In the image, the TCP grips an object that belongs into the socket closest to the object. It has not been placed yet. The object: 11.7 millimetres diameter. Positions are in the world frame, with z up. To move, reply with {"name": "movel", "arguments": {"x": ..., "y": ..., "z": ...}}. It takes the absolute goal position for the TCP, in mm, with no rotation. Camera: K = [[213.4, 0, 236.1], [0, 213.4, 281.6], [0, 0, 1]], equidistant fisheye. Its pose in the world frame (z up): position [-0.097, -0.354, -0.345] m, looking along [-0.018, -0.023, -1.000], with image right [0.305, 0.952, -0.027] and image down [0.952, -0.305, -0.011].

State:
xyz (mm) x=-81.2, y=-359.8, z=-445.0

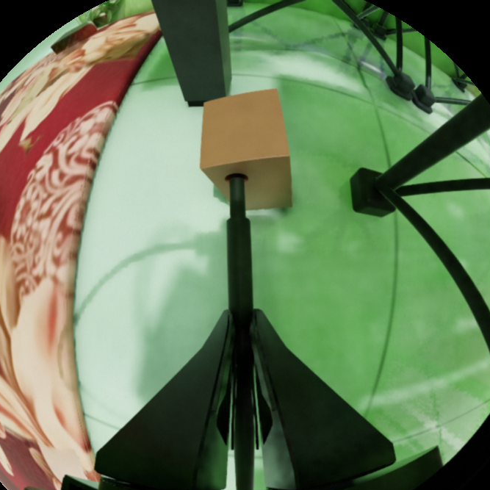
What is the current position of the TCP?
x=-81.2, y=-359.8, z=-445.0

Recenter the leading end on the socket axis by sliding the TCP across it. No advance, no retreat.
{"name": "movel", "arguments": {"x": -81.2, "y": -359.9, "z": -450.5}}

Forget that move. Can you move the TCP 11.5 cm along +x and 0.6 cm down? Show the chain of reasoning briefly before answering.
Now at x=-81.2, y=-359.8, z=-445.0
Move by x=115.0, y=0.0, z=-6.0
x: -81.2 + 115.0 = 33.8
y: -359.8 + 0.0 = -359.8
z: -445.0 - 6.0 = -451.0
So: {"name": "movel", "arguments": {"x": 33.8, "y": -359.8, "z": -451.0}}
